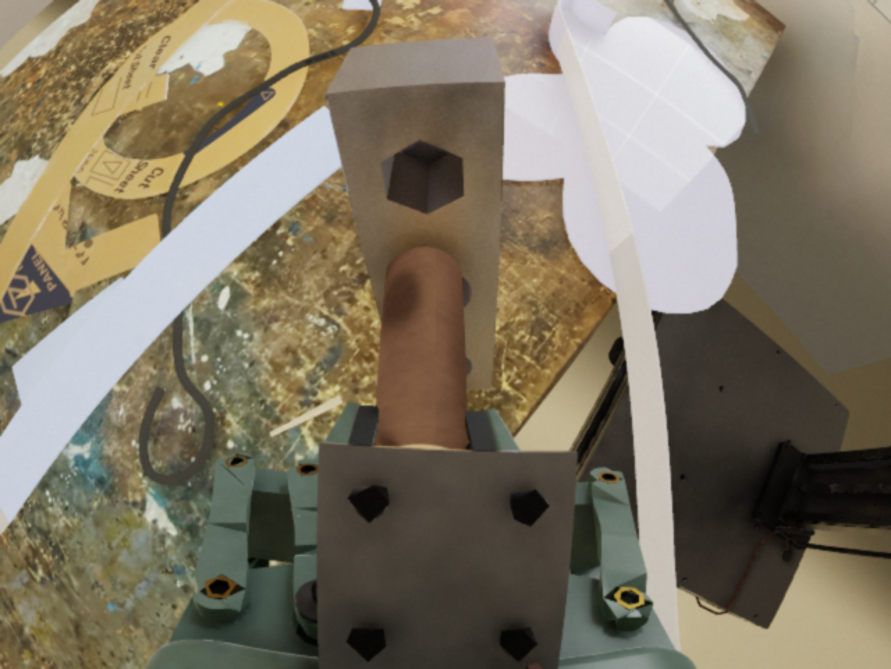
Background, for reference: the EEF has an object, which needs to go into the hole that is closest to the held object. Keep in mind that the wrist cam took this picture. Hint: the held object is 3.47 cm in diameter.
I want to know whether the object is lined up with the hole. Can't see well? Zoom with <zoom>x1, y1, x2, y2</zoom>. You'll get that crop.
<zoom>250, 120, 620, 490</zoom>
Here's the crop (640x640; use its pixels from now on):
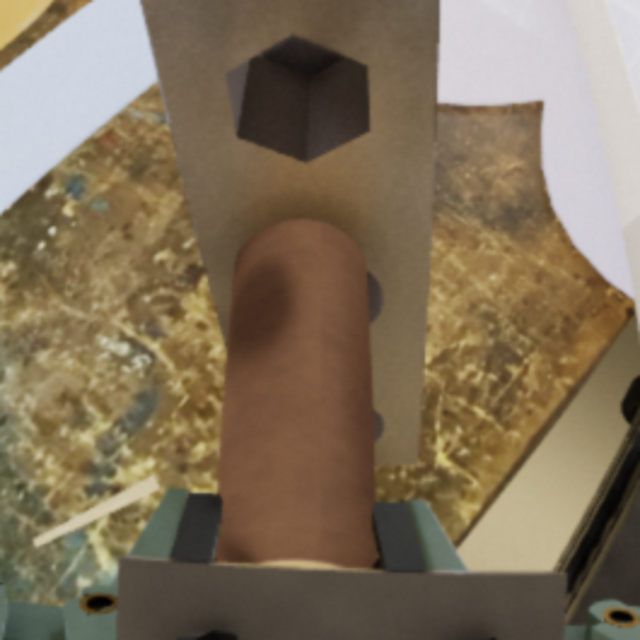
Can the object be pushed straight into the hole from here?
Not yet. Move the object 6 mm right and 22 mm away from the camera. Then guide it straight in.
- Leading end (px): (300, 258)
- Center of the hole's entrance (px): (320, 300)
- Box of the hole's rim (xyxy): [257, 256, 383, 339]
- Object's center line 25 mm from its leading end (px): (299, 333)
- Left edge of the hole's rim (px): (257, 298)
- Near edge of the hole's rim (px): (322, 256)
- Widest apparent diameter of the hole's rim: 127 px
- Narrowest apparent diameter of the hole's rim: 83 px
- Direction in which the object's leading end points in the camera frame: [-0.01, -0.82, 0.57]
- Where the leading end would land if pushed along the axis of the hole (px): (301, 245)
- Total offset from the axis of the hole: 23 mm
